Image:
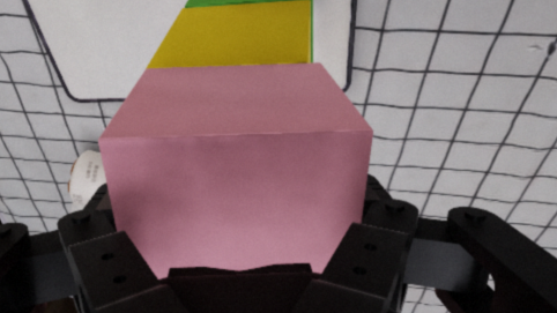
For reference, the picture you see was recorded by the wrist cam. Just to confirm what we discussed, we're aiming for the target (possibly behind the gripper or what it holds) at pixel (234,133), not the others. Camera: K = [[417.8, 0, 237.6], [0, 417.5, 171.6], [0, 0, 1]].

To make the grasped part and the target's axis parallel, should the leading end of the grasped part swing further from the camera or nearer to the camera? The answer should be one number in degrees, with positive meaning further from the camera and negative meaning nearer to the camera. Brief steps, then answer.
If it were straight, the grasped part would be seen about 40° from end-on
It's seen about 25° from end-on
Its tail end leans 40 - 25 = 15° nearer to the camera, so its leading end points further from the camera
Final answer: -15
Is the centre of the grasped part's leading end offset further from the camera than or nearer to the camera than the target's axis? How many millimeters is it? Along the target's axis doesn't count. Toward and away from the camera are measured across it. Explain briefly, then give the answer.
Leading end at (236, 145), target at (234, 133)
Gap along the axis ≈ 16.0 mm
Pushed straight on, it lands at (241, 123)
Its miss has a component of 10.9 px nearer to the camera
Scale that way ≈ 1.7 px/mm
Offset = 10.9 / 1.7 = 6.4 mm
Final answer: nearer, 6.4 mm
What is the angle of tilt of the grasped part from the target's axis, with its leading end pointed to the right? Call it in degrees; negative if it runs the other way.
-6
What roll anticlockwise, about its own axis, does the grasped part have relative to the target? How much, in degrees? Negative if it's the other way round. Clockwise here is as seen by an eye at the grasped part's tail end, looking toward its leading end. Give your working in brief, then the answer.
Across its leading end, its midline runs from (156, 148) to (316, 142)
Matched to the target, that would run from (157, 153) to (316, 137)
So it's rolled about 4° clockwise
Final answer: -4
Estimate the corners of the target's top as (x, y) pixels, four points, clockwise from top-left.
(143, 68), (309, 61), (310, 188), (178, 186)
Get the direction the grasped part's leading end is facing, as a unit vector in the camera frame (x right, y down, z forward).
[-0.02, -0.47, 0.88]
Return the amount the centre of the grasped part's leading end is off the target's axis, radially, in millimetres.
6.8 mm
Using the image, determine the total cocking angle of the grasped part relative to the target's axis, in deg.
17°
